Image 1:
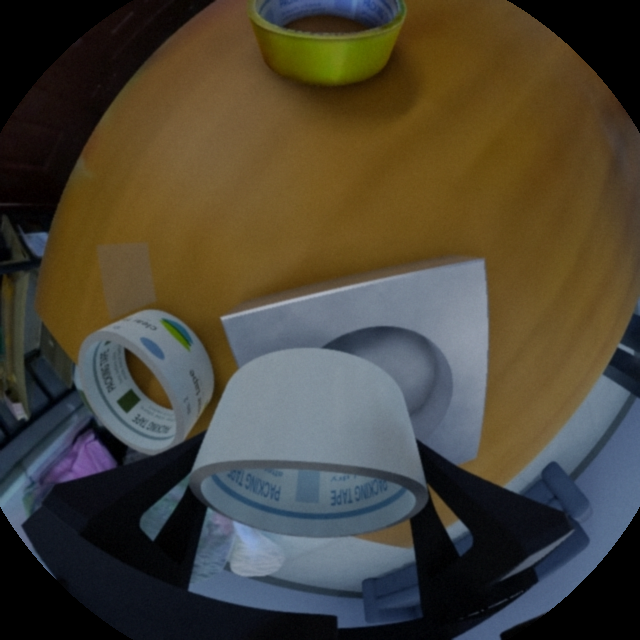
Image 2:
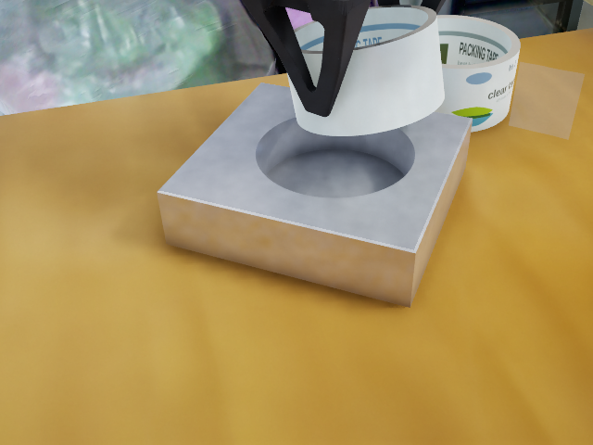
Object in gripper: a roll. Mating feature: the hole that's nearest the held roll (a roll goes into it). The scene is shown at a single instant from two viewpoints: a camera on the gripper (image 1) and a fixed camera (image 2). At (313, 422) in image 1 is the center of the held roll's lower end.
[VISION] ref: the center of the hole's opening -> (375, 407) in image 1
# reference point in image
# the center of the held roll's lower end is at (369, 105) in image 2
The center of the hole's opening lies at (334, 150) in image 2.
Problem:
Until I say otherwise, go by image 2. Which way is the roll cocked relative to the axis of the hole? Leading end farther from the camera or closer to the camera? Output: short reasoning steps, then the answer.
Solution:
If it were straight, the roll would be seen about 61° from end-on
It's seen about 70° from end-on
Its rear end leans 70 - 61 = 9° farther from the camera, so its leading end points closer to the camera
Answer: closer

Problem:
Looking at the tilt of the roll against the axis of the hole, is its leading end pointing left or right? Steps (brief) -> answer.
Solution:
Leading end at (369, 105)
30 mm back along its center line: (361, 54)
If it were straight, that would be at (371, 56)
The difference has a component of 9.7 px left
At about 1.82 px/mm, that's 9.7 / 1.82 = 5.3 mm
Its rear end leans asin(5.3 / 30) = 10° that way, so its leading end points right
Answer: right

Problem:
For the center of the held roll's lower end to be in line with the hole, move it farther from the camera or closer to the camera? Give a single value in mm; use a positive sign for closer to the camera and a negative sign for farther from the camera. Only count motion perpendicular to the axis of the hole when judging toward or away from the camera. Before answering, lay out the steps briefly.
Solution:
Image 2: leading end at (369, 105), hole at (334, 150)
Image 1: leading end at (313, 422), hole at (375, 407)
Let g be the gap along the axis, d the offset away from image 2's camera, and s the offset to the right in image 2
s ≈ 18.8 mm
In image 2 it looks 26.1 mm out along the axis: 0.84 g + 0.54 d - 0.02 s = 26.1
In image 1 it looks -29.4 mm across the axis (right is positive): -0.98 d - 0.2 s = -29.4
Solving: g = 14.7 mm, d = 26.2 mm
Answer: 26.2
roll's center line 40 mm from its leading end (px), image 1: (307, 502)
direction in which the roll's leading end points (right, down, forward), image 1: [0.03, -0.48, 0.87]
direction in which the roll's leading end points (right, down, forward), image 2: [0.19, 0.86, 0.48]
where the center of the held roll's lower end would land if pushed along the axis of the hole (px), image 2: (368, 127)
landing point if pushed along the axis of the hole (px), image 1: (313, 404)

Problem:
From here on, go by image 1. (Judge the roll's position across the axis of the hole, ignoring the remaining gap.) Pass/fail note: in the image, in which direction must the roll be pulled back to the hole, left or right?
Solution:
Right

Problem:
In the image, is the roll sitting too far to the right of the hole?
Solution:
No

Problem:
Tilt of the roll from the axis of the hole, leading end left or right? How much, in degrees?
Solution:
right, 4 deg

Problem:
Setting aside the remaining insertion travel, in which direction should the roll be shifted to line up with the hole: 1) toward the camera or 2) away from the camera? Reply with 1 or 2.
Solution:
2

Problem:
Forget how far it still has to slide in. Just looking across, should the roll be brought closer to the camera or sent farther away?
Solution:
farther away

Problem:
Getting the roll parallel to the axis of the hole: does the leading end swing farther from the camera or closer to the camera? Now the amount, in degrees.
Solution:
farther, 13 deg
